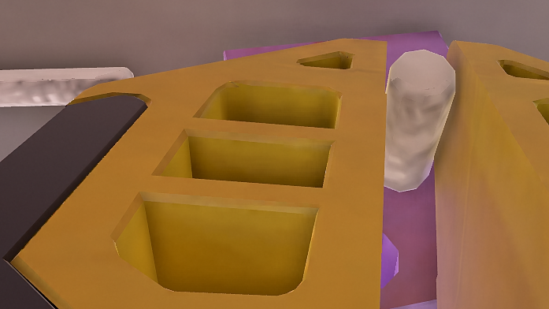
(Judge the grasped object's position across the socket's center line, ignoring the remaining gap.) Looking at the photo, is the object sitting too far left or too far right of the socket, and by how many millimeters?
Too far right, 4 mm
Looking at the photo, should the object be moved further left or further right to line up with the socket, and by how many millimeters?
Further left, 4 mm
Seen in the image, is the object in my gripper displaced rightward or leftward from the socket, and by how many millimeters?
Rightward, 4 mm
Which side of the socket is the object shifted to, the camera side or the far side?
The far side, 2 mm.
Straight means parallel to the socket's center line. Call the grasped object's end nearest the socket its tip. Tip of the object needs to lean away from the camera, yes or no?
No
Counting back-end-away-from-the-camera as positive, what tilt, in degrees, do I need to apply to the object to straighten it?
15.2 degrees
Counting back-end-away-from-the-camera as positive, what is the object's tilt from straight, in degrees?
-15.2 degrees
